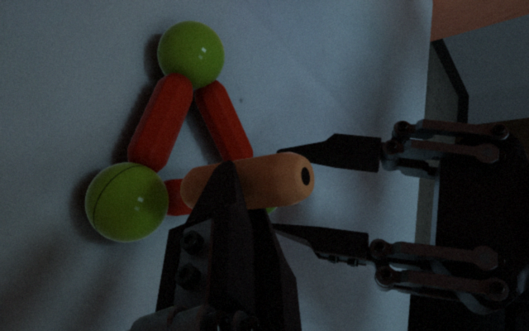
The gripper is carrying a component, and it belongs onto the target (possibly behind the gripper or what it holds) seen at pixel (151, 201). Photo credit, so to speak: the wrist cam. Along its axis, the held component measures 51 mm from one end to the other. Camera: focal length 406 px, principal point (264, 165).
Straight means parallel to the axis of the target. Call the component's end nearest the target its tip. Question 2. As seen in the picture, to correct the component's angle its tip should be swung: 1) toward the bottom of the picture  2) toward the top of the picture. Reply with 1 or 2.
2
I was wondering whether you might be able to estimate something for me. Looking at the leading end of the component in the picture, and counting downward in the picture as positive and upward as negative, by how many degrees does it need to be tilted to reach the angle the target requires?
-3°
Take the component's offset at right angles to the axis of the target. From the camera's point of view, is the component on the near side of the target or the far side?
The far side.
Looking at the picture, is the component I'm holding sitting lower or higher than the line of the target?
higher
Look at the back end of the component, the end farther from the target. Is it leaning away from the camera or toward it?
Away
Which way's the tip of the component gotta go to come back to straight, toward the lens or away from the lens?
Away
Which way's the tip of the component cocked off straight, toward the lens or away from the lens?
Toward
